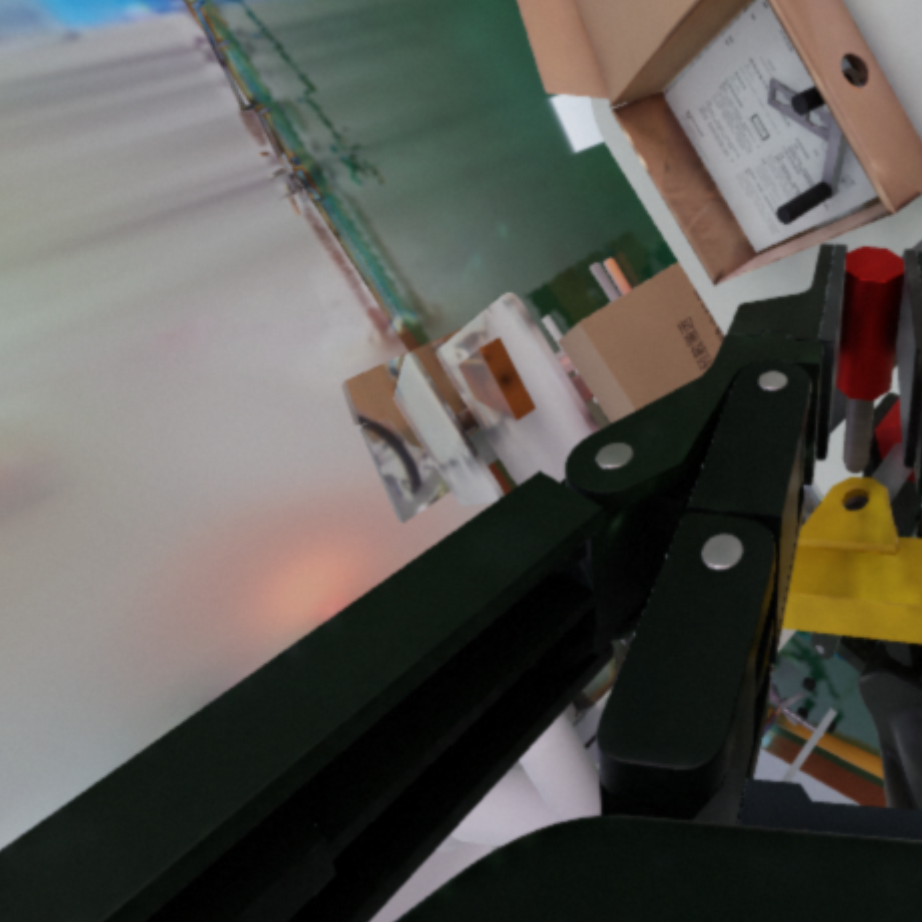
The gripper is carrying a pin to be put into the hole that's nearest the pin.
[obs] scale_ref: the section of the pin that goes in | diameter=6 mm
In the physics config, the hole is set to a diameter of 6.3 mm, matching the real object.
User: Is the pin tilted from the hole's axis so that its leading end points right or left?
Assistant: left

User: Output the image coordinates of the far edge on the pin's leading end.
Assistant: (853, 456)

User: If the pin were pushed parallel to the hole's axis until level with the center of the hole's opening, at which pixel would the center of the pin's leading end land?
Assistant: (863, 503)

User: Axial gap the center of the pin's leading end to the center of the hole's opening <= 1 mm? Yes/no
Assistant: no

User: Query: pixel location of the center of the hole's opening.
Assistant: (855, 497)

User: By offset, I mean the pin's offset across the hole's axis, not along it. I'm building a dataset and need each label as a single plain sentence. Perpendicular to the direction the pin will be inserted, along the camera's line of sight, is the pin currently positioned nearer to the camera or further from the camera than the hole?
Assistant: It is positioned nearer to the camera.

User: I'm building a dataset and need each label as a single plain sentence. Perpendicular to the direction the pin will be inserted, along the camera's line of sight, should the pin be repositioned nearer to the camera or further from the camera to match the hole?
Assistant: It should be repositioned further from the camera.

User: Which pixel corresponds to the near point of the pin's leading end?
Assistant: (857, 475)

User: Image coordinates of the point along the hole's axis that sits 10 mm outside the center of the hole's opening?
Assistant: (847, 465)

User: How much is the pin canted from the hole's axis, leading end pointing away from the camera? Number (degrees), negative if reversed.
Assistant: +9

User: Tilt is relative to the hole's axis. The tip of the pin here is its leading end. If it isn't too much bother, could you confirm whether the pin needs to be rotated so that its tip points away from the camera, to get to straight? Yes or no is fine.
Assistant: No

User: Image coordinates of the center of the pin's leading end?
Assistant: (855, 465)
